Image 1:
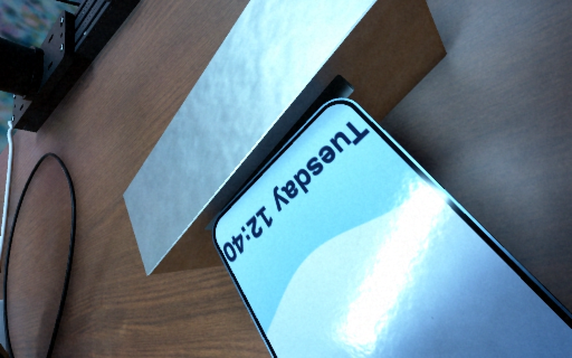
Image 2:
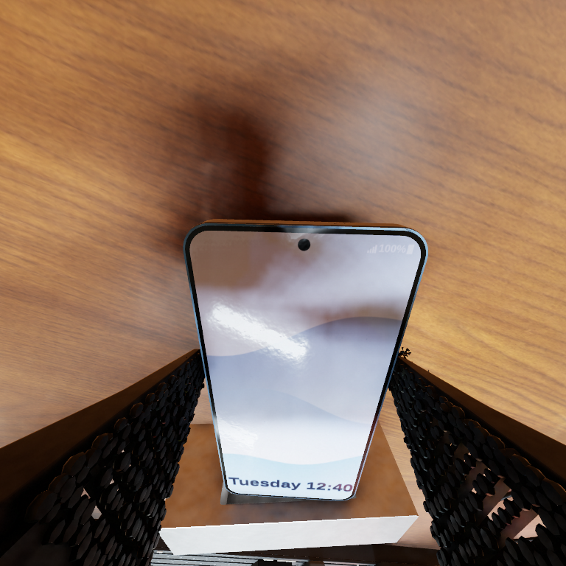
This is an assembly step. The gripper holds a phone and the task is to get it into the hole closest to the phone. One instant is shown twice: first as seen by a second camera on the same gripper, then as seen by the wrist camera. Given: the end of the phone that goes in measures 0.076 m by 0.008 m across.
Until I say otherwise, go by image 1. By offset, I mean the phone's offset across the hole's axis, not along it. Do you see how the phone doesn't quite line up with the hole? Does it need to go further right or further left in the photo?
It needs to go further right.

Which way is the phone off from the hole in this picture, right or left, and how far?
Left, 1 mm

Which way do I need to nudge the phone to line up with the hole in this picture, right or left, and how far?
Right, 1 mm

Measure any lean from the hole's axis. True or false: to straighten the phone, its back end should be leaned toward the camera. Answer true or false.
true

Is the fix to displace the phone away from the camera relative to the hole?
Yes

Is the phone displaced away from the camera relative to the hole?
No

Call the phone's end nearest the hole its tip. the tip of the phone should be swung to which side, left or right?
right

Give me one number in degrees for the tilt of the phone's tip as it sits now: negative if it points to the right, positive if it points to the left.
+1.8°

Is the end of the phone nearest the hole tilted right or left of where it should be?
left

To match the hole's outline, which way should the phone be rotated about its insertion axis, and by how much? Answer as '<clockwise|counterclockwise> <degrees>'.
counterclockwise 4.7

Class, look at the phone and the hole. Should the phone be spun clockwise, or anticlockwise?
anticlockwise

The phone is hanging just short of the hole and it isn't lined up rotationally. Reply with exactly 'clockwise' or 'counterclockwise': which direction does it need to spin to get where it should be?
counterclockwise
